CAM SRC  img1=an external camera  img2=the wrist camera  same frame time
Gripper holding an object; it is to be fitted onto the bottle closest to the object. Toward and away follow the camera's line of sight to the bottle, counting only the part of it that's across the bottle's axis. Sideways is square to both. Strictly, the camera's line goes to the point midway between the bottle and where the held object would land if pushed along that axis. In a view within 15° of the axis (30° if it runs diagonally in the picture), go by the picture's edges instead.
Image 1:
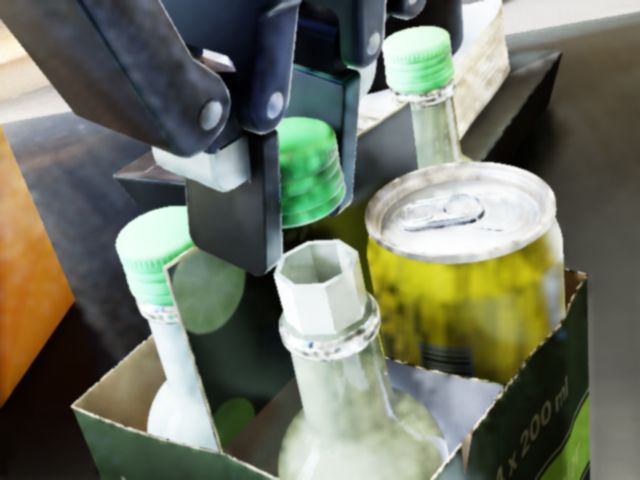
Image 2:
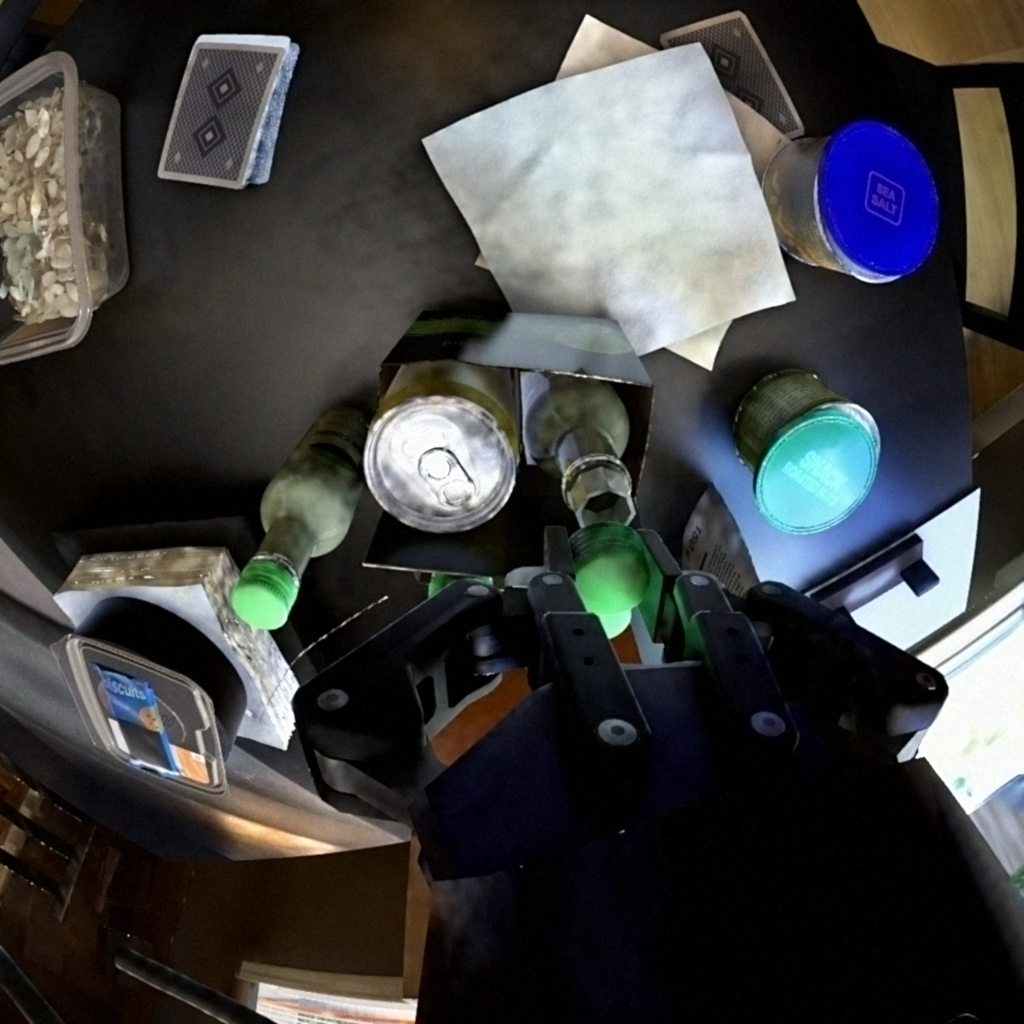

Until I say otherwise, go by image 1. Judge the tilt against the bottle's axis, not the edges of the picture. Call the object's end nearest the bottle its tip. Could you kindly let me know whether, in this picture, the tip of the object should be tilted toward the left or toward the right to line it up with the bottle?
The tip should be tilted toward the right.

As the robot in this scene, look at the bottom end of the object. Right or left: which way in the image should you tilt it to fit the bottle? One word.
right

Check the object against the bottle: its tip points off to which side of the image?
Left

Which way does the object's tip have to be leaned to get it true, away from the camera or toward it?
Away

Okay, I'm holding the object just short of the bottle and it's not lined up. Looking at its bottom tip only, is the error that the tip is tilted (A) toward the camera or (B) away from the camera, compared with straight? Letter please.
A

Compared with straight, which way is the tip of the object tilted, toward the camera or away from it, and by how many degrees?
Toward the camera, 3°

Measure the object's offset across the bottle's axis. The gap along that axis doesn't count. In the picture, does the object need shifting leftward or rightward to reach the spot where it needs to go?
It needs shifting rightward.

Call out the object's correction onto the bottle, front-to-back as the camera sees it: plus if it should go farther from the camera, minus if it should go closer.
-5.8 mm
